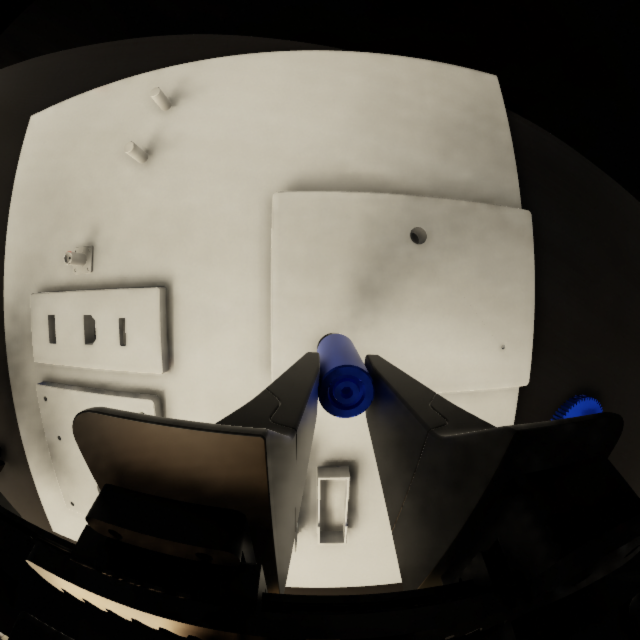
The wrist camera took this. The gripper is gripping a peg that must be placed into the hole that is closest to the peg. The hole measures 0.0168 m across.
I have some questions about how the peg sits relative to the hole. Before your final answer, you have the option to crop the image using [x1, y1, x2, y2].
[270, 290, 390, 410]
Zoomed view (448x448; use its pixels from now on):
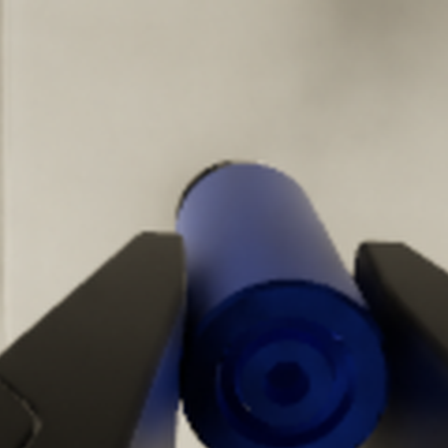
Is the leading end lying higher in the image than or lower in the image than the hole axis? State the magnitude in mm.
2.6 mm higher
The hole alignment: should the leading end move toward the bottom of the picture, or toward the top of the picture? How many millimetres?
2.6 mm down
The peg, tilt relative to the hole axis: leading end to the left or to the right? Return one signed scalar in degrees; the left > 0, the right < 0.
0
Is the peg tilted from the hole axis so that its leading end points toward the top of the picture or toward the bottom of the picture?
Up
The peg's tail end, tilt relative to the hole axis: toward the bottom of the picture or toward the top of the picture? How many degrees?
4 deg down
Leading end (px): (246, 232)
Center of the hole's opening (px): (238, 222)
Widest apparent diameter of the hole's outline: 126 px
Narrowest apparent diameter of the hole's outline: 122 px
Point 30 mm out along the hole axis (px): (252, 265)
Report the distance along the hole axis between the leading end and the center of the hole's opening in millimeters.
Unclear when looking along the axis: roughly 15 to 32 mm. A look from the side would help.
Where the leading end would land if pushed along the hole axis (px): (237, 202)
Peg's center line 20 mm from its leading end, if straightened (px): (258, 266)
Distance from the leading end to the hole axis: 2.6 mm
